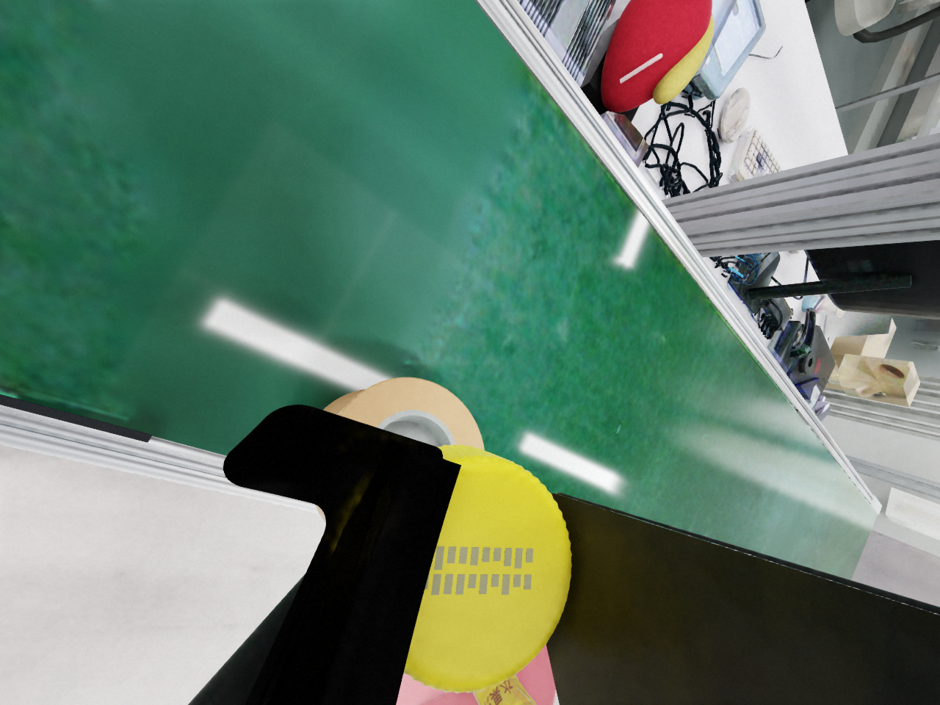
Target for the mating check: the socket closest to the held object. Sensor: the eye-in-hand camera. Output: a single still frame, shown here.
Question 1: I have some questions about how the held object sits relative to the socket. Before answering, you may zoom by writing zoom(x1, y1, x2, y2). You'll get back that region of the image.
zoom(70, 245, 530, 705)
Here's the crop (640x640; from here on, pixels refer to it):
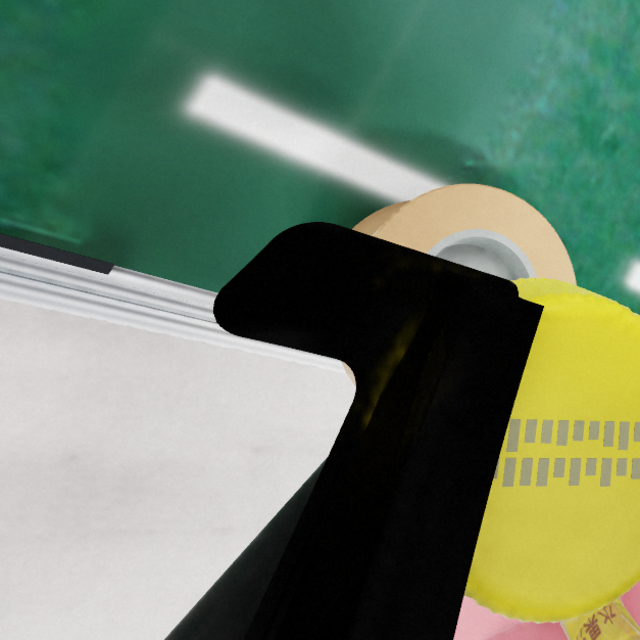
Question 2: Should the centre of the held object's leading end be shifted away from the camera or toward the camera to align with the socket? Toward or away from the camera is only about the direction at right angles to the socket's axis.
away
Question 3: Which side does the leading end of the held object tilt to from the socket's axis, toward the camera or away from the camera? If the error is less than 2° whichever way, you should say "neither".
away
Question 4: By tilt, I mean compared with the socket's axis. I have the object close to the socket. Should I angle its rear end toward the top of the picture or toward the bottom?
Top
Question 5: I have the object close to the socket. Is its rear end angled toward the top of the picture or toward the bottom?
Bottom
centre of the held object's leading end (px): (531, 392)
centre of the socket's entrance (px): (479, 297)
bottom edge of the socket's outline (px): (480, 364)
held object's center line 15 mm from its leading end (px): (559, 434)
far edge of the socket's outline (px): (533, 294)
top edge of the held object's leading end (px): (528, 276)
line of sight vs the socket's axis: 22°
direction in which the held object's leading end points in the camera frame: [-0.26, 0.18, 0.95]
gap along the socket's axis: 61.4 mm
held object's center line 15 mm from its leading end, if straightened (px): (590, 401)
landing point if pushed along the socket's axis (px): (416, 374)
